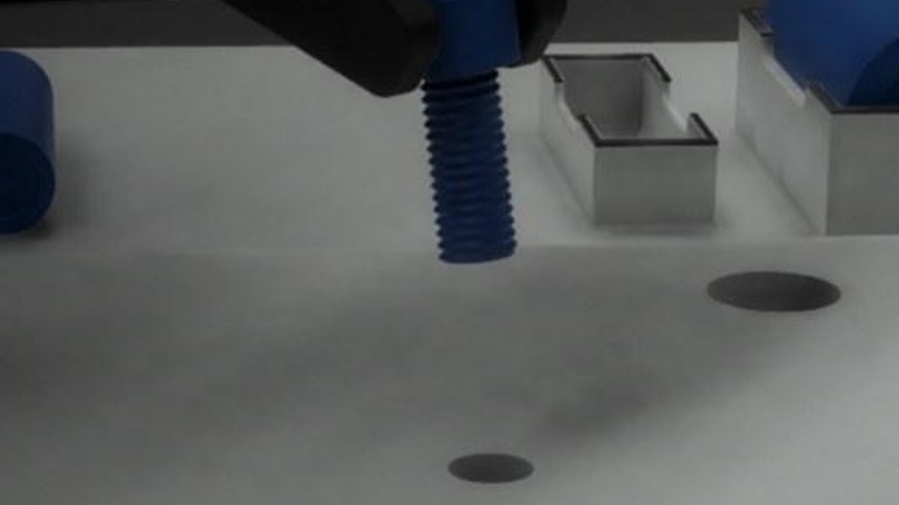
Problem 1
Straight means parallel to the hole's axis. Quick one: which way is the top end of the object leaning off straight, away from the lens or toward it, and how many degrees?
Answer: Away from the lens, 5°
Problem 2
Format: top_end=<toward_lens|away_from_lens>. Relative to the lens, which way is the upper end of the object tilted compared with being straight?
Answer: top_end=away_from_lens
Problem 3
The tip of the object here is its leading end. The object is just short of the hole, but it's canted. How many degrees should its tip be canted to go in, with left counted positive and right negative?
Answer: +7°
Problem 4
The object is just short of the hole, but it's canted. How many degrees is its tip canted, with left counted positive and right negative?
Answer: -7°
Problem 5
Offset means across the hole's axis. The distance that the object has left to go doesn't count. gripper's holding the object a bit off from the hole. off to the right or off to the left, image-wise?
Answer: to the left
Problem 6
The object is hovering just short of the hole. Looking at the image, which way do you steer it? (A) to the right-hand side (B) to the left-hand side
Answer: A
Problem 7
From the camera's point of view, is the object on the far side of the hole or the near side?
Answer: The far side
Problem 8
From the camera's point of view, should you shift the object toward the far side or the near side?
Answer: The near side
